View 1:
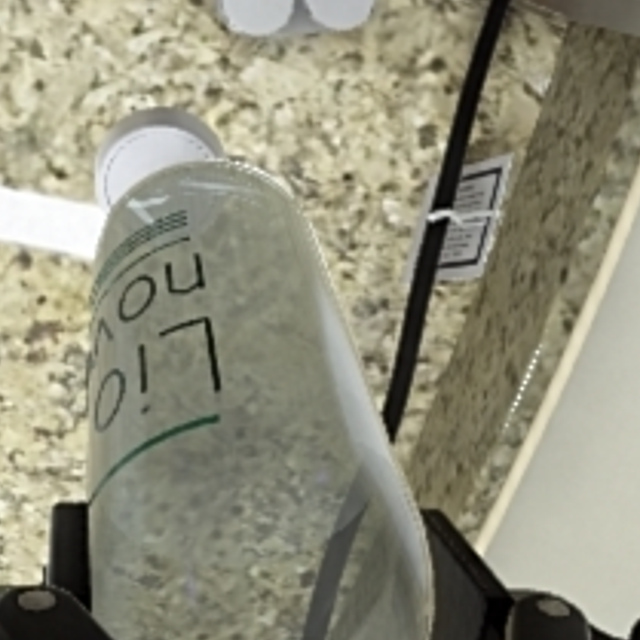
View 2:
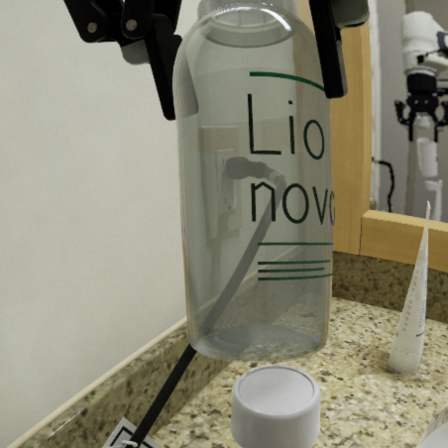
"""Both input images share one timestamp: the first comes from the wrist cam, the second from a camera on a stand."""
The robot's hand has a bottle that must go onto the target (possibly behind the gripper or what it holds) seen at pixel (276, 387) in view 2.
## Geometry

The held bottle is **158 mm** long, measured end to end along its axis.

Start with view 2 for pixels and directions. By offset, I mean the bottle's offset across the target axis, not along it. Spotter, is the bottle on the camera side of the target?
No
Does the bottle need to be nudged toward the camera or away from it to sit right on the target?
Toward it
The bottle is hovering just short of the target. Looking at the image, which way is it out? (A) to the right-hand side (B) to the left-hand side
B
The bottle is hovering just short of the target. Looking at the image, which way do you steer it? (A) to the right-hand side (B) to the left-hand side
A
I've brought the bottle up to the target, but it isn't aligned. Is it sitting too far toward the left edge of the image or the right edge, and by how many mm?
The left edge, 7 mm
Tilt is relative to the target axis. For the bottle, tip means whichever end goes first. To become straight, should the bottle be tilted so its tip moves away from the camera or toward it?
It should be tilted so its tip moves away from the camera.
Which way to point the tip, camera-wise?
Away from the camera.
